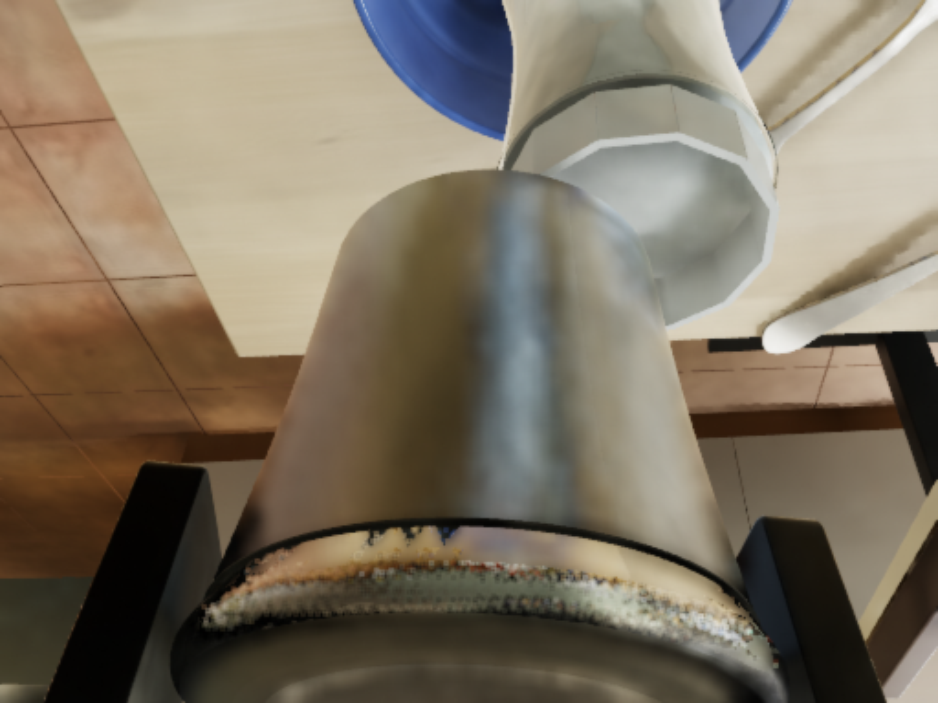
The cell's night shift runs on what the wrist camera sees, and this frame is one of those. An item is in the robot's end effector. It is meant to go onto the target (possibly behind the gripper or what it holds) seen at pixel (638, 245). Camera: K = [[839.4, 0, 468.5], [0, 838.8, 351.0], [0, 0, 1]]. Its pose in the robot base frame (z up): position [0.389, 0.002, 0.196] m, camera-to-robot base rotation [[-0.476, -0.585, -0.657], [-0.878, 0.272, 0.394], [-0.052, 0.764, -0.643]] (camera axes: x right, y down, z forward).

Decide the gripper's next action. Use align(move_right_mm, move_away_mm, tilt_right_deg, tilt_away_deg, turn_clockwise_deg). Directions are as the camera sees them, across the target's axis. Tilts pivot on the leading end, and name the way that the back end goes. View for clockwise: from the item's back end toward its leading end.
align(23.0, 3.5, 0, -2, 0)

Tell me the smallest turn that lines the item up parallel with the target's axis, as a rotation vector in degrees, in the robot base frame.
[0, 1, 0]

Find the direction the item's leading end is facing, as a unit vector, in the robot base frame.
[0.03, -0.01, -1.00]

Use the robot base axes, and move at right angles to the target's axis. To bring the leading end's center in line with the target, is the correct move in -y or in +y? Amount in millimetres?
-y, 20.1 mm

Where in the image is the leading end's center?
(492,292)

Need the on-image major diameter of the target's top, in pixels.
276 px

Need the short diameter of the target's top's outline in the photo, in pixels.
197 px

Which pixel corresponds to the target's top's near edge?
(644,131)

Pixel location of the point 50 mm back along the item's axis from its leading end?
(479,611)

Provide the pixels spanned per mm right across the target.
6.3

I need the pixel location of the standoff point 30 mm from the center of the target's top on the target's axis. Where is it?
(655,393)

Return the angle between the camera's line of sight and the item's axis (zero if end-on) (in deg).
47°

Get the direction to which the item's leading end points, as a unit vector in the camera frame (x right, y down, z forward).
[0.05, -0.78, 0.62]

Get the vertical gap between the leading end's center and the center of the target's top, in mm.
12.6 mm

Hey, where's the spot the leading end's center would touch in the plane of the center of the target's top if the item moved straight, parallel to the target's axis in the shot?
(495,236)

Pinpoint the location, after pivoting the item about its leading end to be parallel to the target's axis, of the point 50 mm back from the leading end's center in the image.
(477,606)
